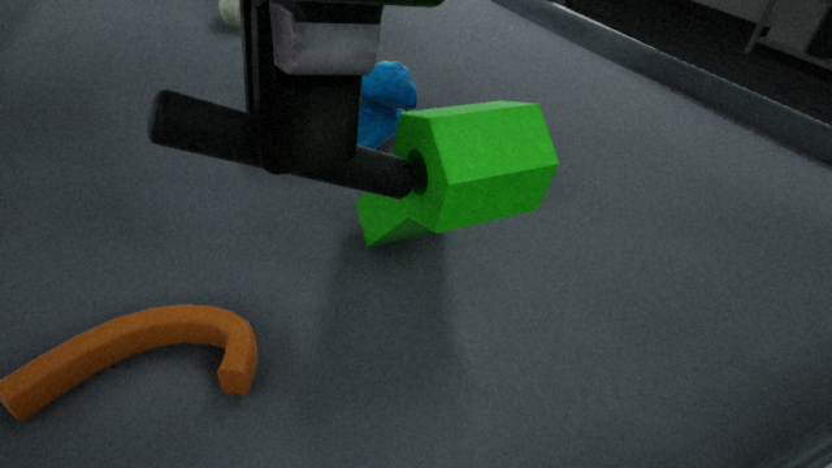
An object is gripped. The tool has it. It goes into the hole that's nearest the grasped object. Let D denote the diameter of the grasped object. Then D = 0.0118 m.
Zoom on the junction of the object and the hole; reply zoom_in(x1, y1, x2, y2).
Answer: zoom_in(340, 100, 470, 230)
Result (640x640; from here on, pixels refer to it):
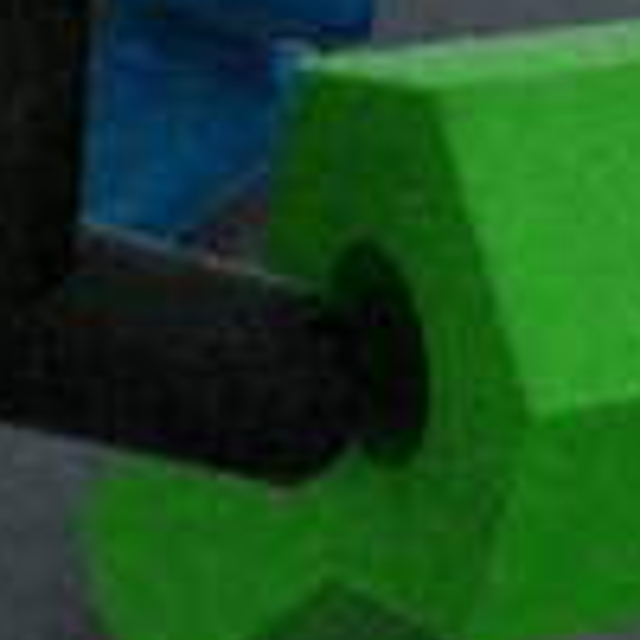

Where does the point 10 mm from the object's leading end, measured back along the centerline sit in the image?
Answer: (185, 359)

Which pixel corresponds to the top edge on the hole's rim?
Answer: (354, 237)

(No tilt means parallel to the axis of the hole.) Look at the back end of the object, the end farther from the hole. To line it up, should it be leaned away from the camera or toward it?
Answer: Away

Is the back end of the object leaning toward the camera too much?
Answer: Yes

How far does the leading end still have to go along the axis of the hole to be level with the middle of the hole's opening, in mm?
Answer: 3.3 mm

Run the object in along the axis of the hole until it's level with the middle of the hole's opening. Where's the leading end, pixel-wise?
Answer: (371, 385)

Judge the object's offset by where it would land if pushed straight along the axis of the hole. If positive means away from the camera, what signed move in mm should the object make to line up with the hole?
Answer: -1.4 mm

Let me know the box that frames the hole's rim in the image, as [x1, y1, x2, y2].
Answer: [325, 239, 428, 470]

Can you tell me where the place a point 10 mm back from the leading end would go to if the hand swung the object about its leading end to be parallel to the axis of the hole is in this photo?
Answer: (166, 422)

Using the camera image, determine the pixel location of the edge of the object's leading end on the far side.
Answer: (263, 395)

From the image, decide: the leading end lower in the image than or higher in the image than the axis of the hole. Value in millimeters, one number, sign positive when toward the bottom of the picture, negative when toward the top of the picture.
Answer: 1.8

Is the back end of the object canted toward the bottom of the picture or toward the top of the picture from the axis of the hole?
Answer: Up

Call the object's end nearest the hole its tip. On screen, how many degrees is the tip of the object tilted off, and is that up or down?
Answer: 20°, down

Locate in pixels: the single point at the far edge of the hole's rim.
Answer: (329, 363)

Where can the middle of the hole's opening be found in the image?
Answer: (375, 354)
